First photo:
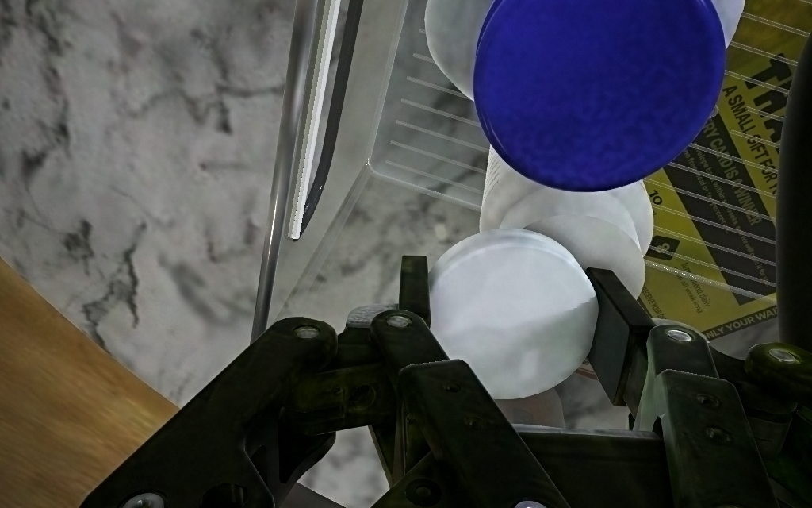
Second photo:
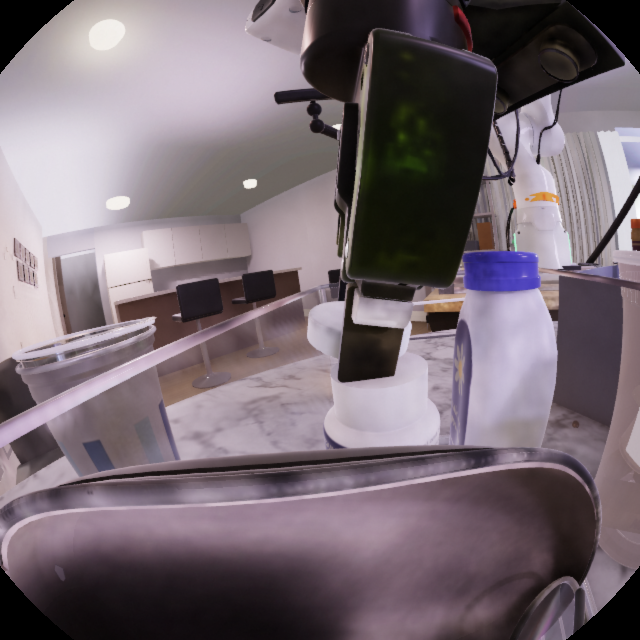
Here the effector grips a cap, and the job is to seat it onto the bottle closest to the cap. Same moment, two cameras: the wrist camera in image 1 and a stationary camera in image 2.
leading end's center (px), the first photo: (503, 306)
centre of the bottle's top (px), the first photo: (567, 277)
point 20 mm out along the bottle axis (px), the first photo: (572, 324)
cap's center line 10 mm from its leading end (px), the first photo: (509, 324)
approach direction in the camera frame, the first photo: [0.17, -0.56, 0.81]
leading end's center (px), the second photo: (357, 338)
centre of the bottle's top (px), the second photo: (378, 366)
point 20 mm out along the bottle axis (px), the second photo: (374, 319)
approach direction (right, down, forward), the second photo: [0.14, 0.97, 0.19]
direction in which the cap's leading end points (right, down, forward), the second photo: [-0.07, 0.94, 0.35]
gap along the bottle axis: 8 mm
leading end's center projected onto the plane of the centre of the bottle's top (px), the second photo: (359, 356)
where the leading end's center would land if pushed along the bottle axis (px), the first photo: (504, 288)
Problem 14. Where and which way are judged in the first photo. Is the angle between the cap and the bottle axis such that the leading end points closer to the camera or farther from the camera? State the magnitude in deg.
farther, 10°
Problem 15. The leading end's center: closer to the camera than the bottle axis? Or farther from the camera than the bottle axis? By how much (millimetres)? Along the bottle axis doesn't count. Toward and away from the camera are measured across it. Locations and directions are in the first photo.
farther, 4 mm
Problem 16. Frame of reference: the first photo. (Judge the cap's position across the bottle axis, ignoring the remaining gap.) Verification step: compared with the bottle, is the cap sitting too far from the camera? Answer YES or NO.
YES
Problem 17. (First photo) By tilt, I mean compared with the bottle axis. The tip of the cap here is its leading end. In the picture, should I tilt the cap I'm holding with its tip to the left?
No
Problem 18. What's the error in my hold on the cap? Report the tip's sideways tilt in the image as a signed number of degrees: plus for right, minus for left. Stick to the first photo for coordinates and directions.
-11°
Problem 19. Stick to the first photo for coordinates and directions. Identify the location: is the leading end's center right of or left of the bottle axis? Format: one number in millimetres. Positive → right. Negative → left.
-18
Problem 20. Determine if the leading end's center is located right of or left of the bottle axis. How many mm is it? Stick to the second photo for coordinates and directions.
left, 8 mm
